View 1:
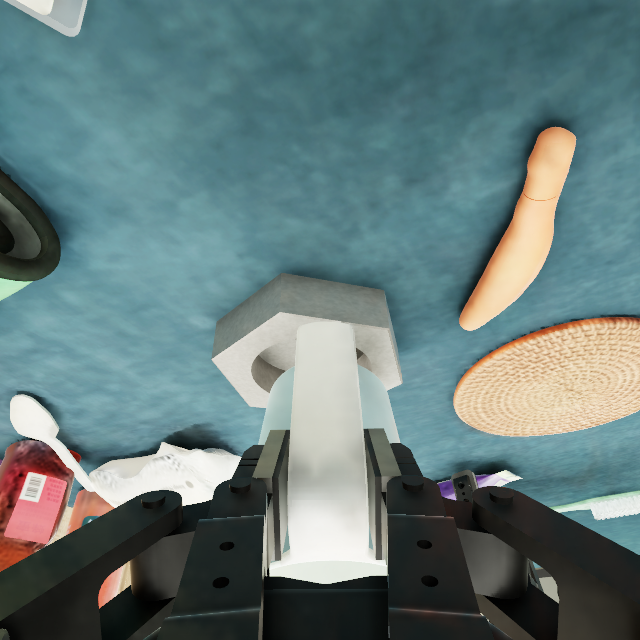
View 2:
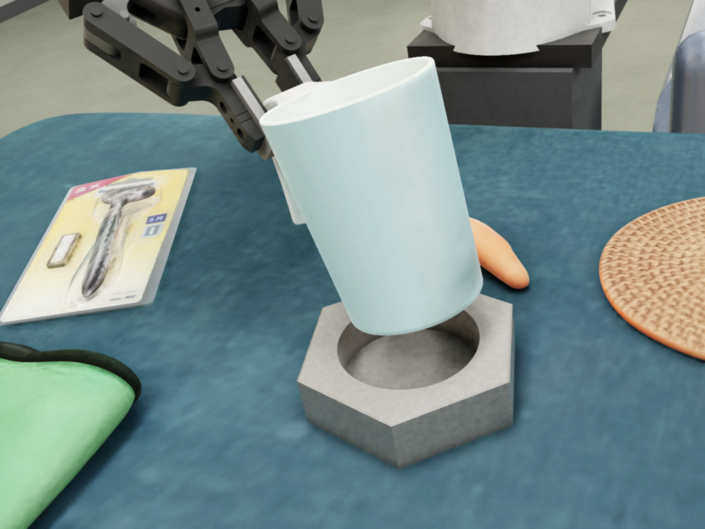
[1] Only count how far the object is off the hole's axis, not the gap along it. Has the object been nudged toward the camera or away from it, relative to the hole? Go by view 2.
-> Away from it
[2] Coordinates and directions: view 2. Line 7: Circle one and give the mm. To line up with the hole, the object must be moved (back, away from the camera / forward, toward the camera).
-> Forward, toward the camera, 5.0 mm
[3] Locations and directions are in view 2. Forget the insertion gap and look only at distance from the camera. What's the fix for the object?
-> Move it toward the camera.
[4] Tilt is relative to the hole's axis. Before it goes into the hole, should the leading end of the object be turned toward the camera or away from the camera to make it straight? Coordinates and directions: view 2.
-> away
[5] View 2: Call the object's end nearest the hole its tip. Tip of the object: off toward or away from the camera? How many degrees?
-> Toward, 11.7°
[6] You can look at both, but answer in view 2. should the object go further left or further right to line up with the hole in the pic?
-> further left
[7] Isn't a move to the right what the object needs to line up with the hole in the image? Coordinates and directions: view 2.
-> No
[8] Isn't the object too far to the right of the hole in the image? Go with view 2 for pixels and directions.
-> Yes
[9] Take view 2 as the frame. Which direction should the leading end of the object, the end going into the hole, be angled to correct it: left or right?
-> left
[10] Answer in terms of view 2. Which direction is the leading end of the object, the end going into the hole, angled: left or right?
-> right
